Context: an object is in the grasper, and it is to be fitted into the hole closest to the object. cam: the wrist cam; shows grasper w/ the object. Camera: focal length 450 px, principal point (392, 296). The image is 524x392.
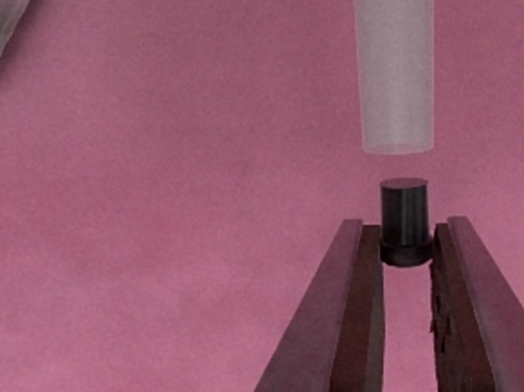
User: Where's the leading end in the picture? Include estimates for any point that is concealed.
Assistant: (403, 182)

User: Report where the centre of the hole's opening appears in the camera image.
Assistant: (397, 148)

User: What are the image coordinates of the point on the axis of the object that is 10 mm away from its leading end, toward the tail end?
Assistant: (405, 247)

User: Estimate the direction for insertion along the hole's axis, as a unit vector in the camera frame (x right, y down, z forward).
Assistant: [-0.04, -0.89, -0.46]

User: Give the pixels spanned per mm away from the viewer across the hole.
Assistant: 1.2

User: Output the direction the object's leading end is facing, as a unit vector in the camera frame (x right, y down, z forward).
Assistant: [-0.05, -0.89, -0.45]

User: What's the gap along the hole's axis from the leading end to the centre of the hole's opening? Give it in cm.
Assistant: 0.50 cm

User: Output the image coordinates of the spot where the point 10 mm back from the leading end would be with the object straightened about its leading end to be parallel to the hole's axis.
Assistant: (405, 247)

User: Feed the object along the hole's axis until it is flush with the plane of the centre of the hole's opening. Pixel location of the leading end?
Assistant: (402, 146)

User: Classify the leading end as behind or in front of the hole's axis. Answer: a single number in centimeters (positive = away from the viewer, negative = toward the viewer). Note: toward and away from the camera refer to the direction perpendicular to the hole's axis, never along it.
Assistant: 0.15

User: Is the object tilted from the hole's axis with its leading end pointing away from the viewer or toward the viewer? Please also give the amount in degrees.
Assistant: away, 1°
